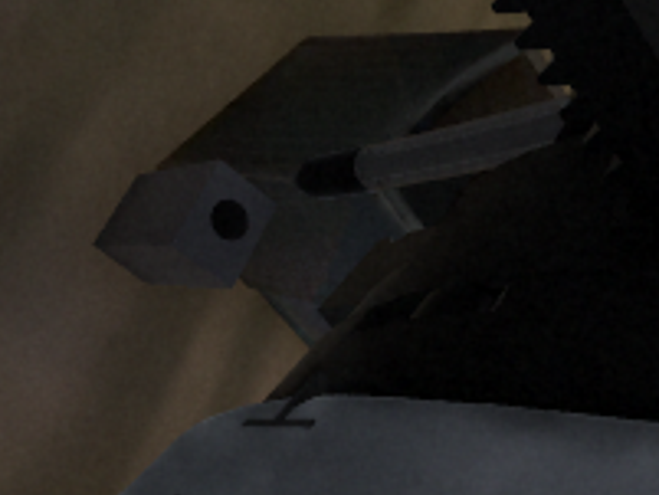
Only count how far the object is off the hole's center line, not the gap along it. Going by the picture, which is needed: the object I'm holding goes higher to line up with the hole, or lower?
lower
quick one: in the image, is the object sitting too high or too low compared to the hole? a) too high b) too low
a
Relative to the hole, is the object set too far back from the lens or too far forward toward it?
Too far back from the lens, 1.9 mm.
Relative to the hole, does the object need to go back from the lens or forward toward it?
Forward toward the lens, 1.9 mm.
